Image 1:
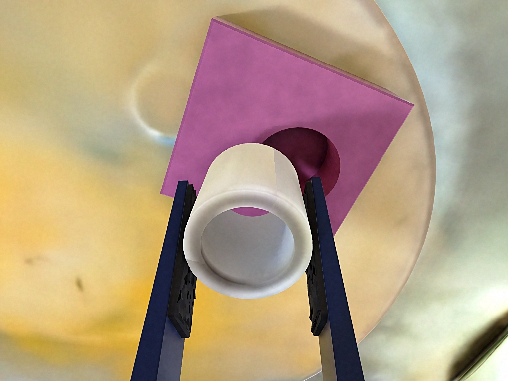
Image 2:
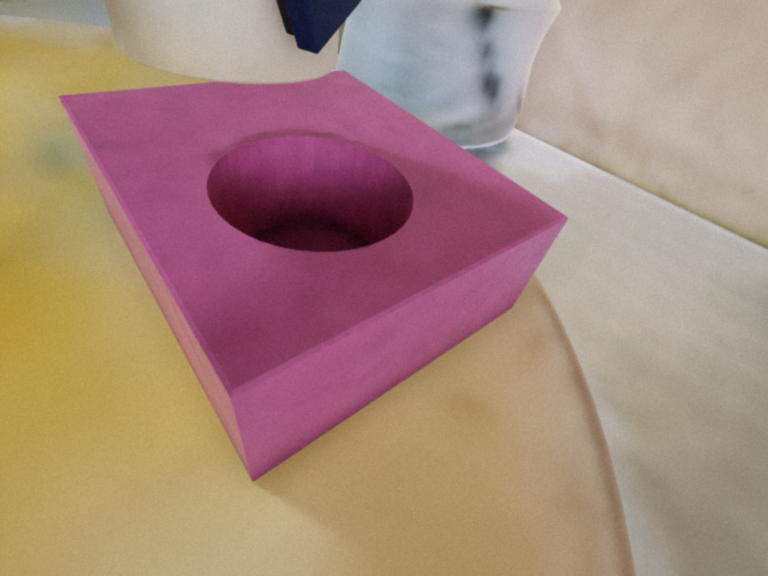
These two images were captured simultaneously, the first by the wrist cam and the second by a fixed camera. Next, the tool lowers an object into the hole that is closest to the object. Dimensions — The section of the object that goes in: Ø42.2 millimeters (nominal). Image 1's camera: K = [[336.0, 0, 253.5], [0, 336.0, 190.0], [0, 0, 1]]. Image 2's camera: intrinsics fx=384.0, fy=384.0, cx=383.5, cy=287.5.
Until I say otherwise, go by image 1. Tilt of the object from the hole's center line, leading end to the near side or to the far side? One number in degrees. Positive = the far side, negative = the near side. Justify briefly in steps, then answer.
Leading end at (251, 187)
30 mm back along its center line: (249, 221)
If it were straight, that would be at (254, 224)
The difference has a component of 4.1 px to the near side
At about 2.24 px/mm, that's 4.1 / 2.24 = 1.8 mm
Its rear end leans asin(1.8 / 30) = 3° that way, so its leading end points to the far side
Answer: +3
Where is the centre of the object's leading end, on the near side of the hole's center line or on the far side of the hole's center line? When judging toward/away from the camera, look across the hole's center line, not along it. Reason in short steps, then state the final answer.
Image 1: leading end at (251, 187), hole at (295, 171)
Image 2: leading end at (235, 52), hole at (315, 184)
Let g be the gap along the axis, d the offset away from image 1's camera, and s the offset to the right in image 1
s ≈ -21.9 mm
In image 1 it looks 0.8 mm out along the axis: 0.45 g + 0.88 d + 0.13 s = 0.8
In image 2 it looks 25.0 mm out along the axis: 0.84 g - 0.49 d - 0.22 s = 25.0
Solving: g = 20.4 mm, d = -6.3 mm
Answer: near side
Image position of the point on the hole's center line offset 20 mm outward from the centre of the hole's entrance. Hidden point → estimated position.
(301, 189)
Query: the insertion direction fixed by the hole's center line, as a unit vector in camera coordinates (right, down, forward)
[-0.03, -0.48, 0.88]
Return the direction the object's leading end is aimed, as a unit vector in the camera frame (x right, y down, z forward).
[0.02, -0.43, 0.90]
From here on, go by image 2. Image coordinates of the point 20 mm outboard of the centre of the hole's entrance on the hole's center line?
(319, 93)
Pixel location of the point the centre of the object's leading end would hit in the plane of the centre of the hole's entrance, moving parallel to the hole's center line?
(245, 145)
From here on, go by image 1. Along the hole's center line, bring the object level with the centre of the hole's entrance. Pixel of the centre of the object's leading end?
(250, 168)
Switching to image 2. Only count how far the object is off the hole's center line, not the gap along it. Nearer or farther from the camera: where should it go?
nearer
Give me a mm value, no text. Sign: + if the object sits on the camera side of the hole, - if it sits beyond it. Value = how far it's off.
-16.3
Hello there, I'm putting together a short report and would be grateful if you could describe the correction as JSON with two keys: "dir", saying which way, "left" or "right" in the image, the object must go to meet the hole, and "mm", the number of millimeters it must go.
{"dir": "right", "mm": 15.9}
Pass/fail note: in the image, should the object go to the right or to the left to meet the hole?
To the right
